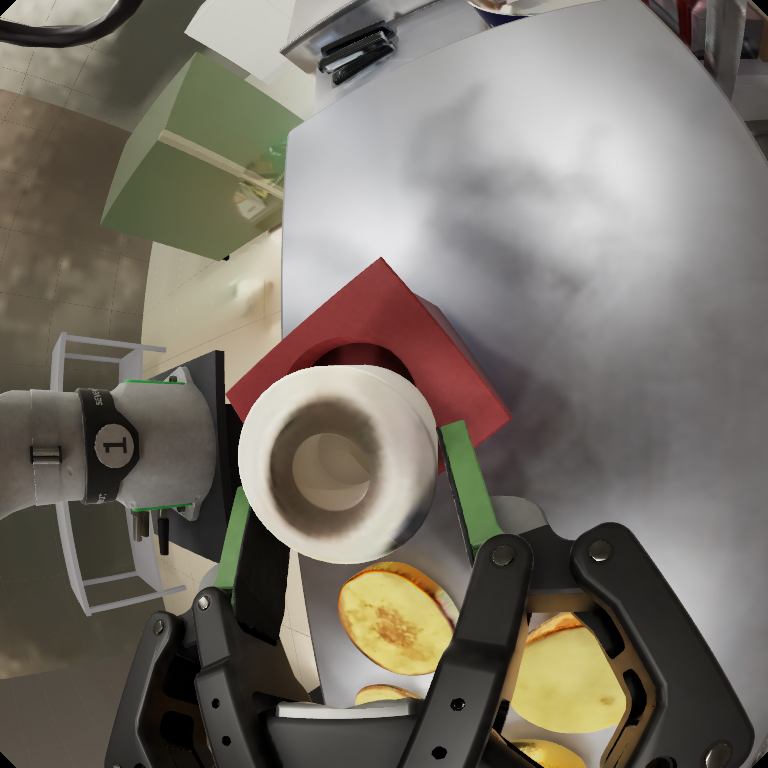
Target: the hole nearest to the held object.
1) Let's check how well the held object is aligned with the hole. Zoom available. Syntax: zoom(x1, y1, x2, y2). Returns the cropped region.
zoom(230, 290, 580, 640)
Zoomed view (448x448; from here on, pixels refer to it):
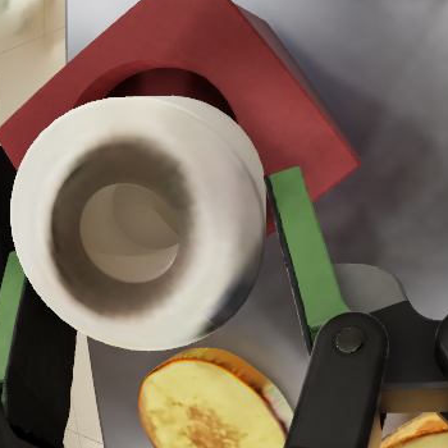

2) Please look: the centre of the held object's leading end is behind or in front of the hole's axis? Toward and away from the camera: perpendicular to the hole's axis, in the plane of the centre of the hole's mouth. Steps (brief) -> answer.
Leading end at [170, 190], hole at [147, 155]
Gap along the axis ≈ 4.0 mm
Pushed straight in, it lands at [174, 188]
Its miss has a component of 14.2 px toward the viewer
Scale that way ≈ 3.05 px/mm
Offset = 14.2 / 3.05 = 4.7 mm
Answer: in front

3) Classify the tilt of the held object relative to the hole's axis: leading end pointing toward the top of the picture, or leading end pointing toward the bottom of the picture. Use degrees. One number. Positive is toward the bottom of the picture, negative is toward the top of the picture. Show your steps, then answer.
Leading end at [170, 190]
30 mm back along its center line: [146, 215]
If it were straight, that would be at [140, 206]
The difference has a component of 10.5 px toward the bottom of the picture
At about 4.08 px/mm, that's 10.5 / 4.08 = 2.6 mm
Its back end leans asin(2.6 / 30) = 5° that way, so its leading end points toward the top of the picture
Answer: -5

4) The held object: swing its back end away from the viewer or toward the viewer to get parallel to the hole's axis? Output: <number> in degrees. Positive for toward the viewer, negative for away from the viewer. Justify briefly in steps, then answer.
If it were straight, the held object would be seen about 16° from end-on
It's seen about 16° from end-on
Its back end leans 16 - 16 = 0°
Answer: 0
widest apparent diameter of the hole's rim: 189 px
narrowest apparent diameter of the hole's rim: 180 px
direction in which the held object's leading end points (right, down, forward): [0.14, -0.06, 0.99]
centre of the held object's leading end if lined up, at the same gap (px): [143, 155]
